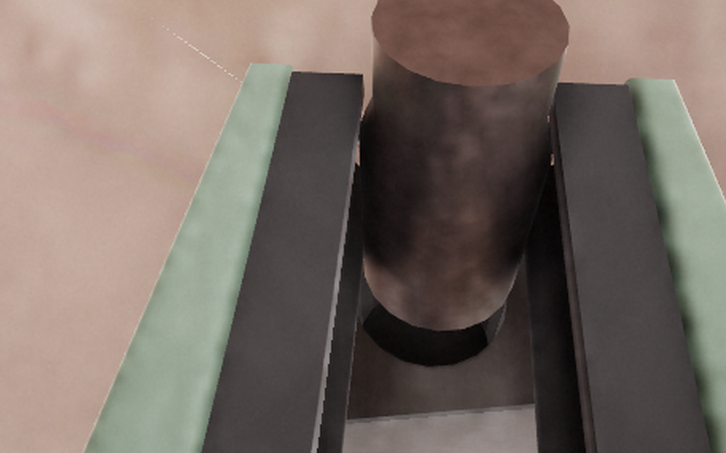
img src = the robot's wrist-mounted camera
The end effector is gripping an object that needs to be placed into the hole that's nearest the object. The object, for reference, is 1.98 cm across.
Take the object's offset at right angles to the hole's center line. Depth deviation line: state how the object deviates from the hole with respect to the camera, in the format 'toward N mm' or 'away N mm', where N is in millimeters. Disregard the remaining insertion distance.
toward 3 mm

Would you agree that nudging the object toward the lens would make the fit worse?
Yes

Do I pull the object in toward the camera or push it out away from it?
Push it out away from the camera, 3 mm.

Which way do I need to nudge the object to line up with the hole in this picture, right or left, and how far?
Left, 1 mm

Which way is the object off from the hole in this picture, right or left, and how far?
Right, 1 mm
